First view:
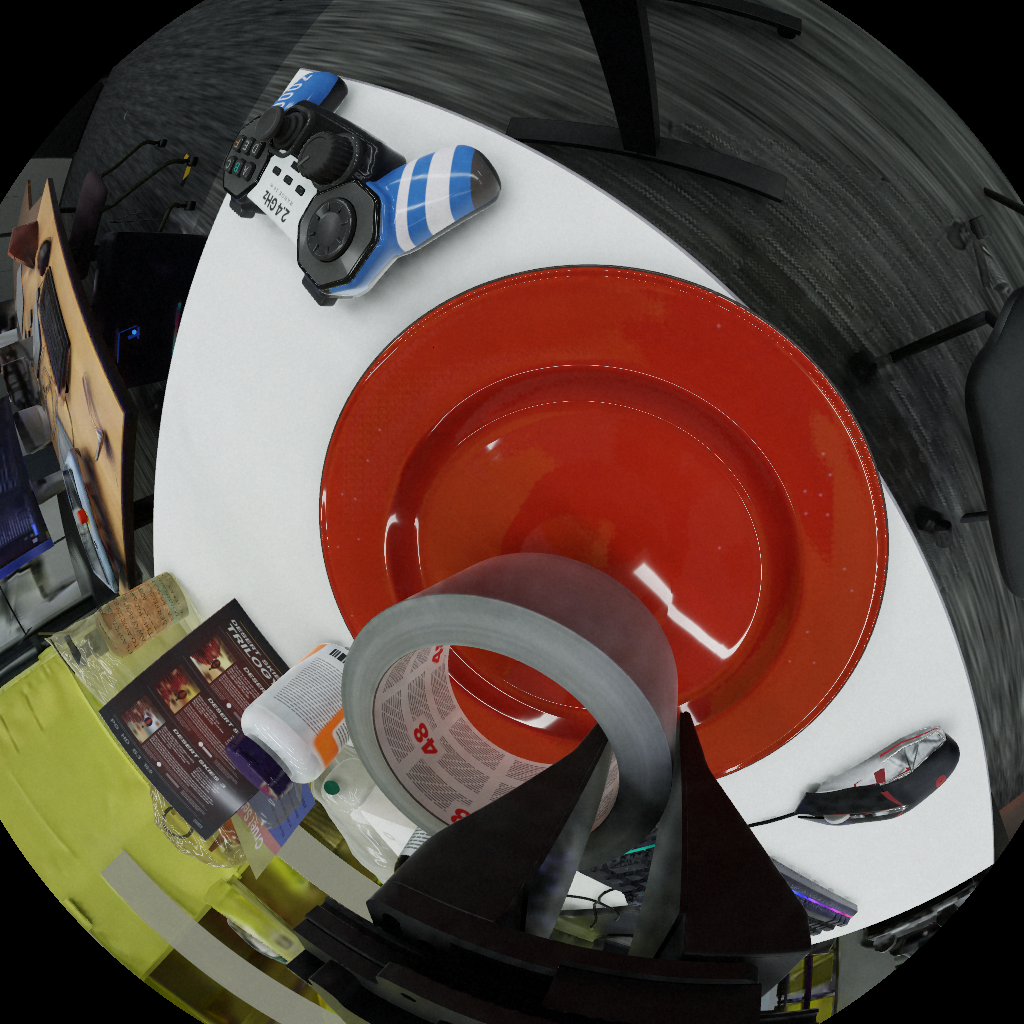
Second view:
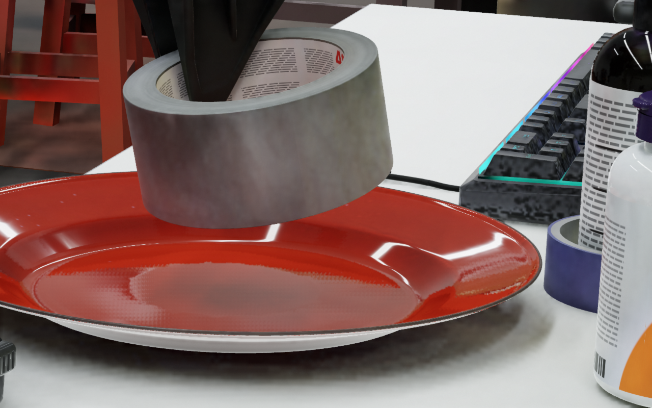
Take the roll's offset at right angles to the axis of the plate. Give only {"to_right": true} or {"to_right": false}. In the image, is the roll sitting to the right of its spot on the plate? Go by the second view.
{"to_right": true}
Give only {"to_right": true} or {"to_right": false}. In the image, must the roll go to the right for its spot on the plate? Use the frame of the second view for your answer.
{"to_right": false}
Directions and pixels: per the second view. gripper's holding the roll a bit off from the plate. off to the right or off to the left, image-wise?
to the right
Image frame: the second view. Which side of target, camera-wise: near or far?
Far.
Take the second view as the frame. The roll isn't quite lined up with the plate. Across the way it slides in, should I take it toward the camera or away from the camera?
toward
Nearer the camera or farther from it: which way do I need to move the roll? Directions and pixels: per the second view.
Nearer the camera.
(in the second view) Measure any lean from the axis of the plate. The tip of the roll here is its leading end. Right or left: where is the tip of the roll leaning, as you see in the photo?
right
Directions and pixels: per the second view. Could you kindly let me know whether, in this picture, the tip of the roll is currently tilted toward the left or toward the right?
The tip is tilted toward the right.
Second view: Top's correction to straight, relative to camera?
8° away from the camera.
